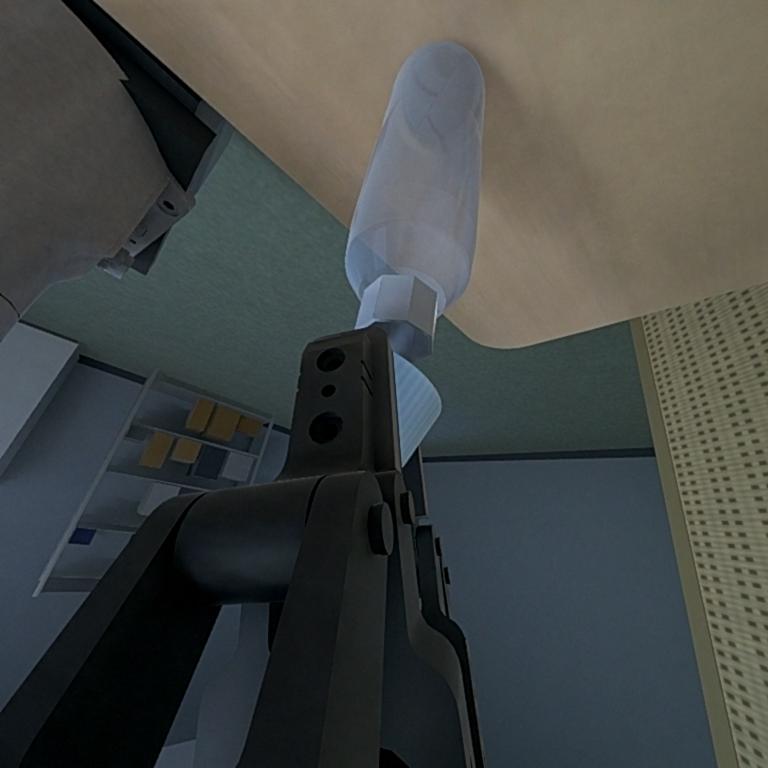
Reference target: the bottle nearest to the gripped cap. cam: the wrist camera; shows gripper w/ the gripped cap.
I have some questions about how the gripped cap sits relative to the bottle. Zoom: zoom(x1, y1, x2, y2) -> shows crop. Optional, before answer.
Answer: zoom(290, 260, 500, 470)
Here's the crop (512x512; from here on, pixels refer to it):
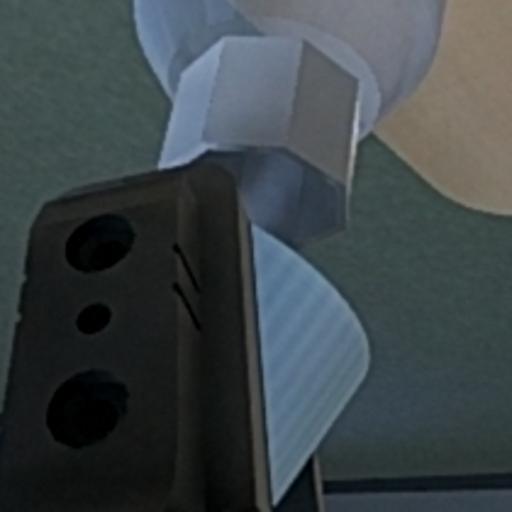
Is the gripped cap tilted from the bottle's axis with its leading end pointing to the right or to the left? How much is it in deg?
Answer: right, 24.6°
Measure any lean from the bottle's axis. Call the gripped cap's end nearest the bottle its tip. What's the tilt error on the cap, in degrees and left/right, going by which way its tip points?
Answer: 24.6° right
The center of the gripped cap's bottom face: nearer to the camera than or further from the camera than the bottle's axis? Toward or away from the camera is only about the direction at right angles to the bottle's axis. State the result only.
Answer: nearer
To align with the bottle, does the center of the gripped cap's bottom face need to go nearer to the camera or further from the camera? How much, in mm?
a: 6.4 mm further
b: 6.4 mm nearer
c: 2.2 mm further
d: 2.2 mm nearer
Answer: a
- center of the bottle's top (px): (252, 202)
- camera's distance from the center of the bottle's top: 11.0 cm
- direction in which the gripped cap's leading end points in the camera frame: [0.56, -0.75, 0.35]
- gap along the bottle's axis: 17.4 mm
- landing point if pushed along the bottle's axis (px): (273, 180)
